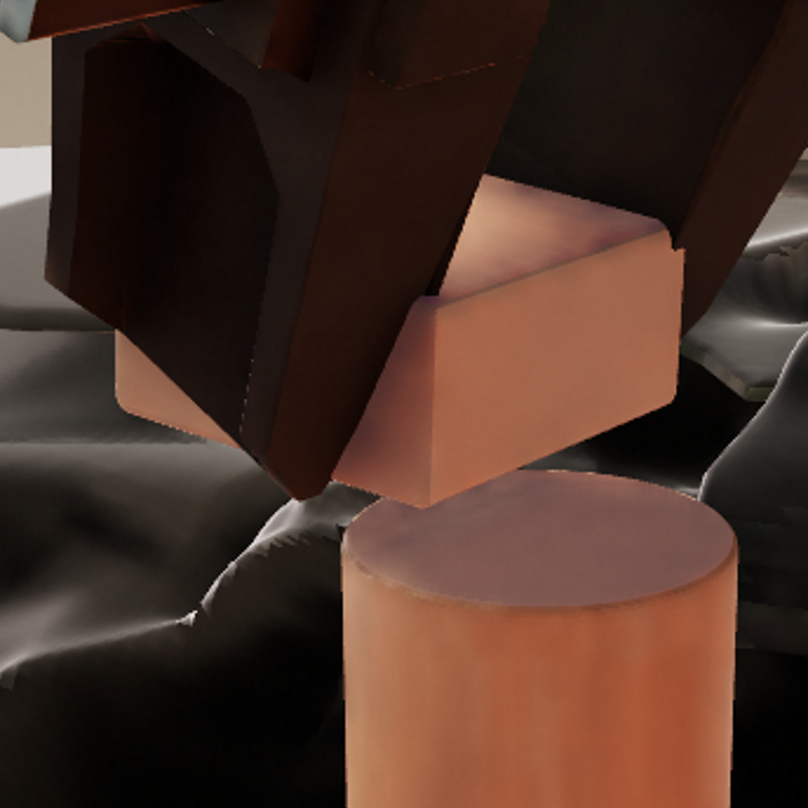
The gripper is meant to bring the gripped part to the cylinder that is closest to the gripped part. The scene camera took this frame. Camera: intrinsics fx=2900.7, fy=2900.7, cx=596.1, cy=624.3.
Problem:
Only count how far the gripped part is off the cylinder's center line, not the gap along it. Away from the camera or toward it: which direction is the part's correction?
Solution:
Toward the camera.
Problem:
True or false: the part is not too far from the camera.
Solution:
False
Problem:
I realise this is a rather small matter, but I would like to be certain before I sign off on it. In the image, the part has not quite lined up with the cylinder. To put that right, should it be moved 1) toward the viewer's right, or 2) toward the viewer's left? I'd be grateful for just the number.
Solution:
1
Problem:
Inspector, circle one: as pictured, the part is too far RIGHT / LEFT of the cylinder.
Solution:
Left
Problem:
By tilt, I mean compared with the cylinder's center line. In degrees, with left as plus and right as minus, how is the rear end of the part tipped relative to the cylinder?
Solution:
-2°
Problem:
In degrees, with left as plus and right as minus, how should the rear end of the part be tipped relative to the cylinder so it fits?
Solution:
+2°
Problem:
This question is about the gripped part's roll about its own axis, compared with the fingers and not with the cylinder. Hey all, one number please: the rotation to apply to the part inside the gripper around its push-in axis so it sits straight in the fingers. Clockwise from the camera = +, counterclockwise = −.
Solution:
2°
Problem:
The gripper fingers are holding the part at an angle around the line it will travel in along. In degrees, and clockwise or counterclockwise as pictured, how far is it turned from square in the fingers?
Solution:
2 degrees, counterclockwise
